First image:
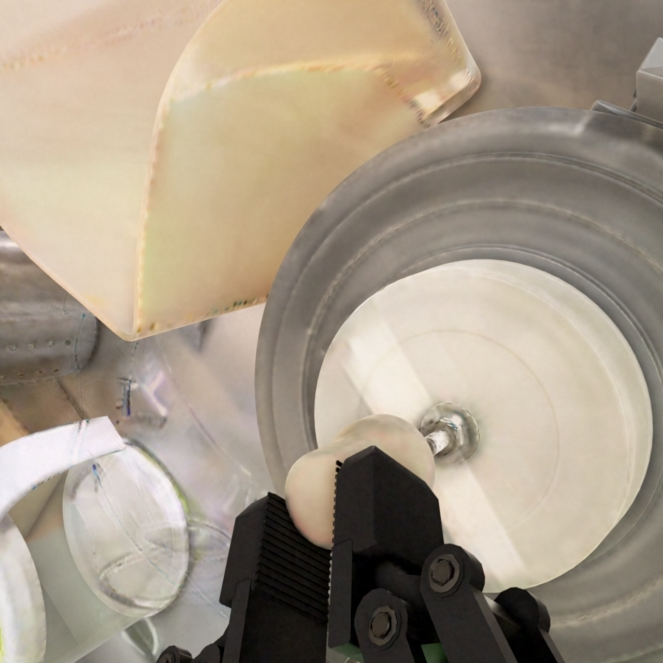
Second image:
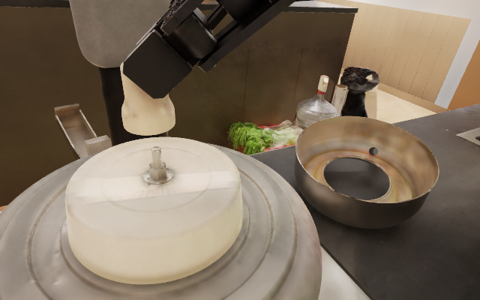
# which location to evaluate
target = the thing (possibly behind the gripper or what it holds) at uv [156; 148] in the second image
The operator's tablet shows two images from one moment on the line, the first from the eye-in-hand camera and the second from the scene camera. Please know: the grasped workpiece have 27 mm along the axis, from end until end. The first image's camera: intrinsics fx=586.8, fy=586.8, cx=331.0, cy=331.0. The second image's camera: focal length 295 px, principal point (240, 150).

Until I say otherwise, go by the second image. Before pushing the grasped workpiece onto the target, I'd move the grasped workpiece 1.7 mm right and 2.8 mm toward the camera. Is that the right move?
Not yet. That move goes the wrong way. Shift the grasped workpiece 1.7 mm right and 2.8 mm away from the camera. Then slide it straight on.
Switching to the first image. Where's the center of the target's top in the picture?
(426, 448)
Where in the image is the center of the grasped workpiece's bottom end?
(387, 464)
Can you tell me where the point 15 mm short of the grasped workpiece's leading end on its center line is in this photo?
(354, 483)
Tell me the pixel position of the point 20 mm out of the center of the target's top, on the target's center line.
(390, 472)
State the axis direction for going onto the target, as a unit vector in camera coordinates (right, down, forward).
[0.51, -0.07, 0.86]
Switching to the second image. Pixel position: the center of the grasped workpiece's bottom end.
(150, 124)
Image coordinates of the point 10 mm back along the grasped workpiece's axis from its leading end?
(147, 103)
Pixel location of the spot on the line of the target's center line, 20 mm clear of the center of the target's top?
(152, 109)
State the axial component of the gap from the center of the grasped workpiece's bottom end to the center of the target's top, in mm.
14.2
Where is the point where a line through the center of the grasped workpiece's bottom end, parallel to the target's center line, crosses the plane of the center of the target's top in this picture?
(152, 151)
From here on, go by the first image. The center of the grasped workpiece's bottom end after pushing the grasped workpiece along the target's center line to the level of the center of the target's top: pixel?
(413, 448)
